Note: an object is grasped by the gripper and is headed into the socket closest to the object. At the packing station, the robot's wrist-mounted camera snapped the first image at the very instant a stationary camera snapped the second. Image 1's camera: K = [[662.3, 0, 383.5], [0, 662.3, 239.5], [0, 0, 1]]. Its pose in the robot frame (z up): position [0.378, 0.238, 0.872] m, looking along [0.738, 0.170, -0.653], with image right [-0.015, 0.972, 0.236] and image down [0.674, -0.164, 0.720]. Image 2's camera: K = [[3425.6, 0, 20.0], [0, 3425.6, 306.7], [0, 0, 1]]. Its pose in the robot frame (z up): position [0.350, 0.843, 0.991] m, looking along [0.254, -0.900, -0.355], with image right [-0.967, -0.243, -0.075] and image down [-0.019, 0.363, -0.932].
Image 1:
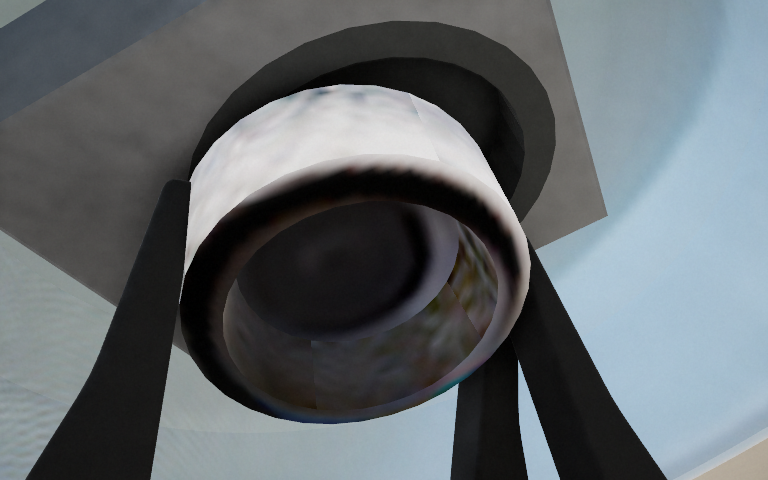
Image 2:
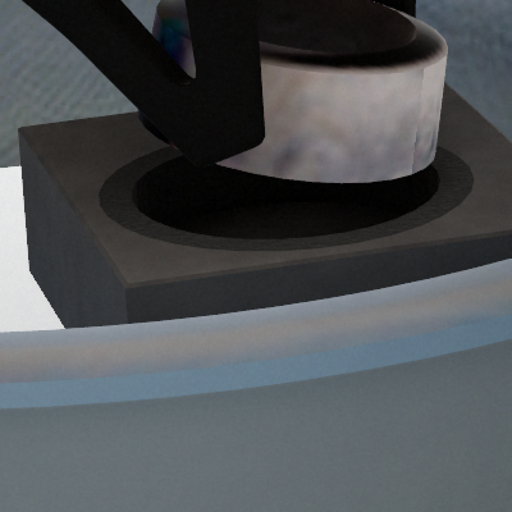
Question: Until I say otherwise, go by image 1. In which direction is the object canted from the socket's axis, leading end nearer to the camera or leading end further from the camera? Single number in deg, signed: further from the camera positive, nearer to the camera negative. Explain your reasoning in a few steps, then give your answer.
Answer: Leading end at (343, 233)
20 mm back along its center line: (363, 309)
If it were straight, that would be at (368, 324)
The difference has a component of 14.2 px nearer to the camera
At about 3.73 px/mm, that's 14.2 / 3.73 = 3.8 mm
Its rear end leans asin(3.8 / 20) = 11° that way, so its leading end points further from the camera
Answer: +11

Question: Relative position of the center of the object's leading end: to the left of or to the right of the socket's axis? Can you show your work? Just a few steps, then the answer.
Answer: Leading end at (343, 233), socket at (379, 192)
Gap along the axis ≈ 8.0 mm
Pushed straight in, it lands at (334, 202)
Its miss has a component of 46.1 px to the left
Scale that way ≈ 5.42 px/mm
Offset = 46.1 / 5.42 = 8.5 mm
Answer: left
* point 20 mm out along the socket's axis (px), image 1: (407, 273)
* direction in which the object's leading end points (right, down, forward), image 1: [-0.20, -0.59, 0.79]
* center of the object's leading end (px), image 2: (286, 129)
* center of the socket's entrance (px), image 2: (284, 186)
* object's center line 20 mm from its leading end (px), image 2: (301, 26)
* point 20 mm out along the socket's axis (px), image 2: (279, 81)
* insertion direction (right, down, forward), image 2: [0.08, 0.93, 0.36]
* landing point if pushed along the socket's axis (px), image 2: (288, 170)
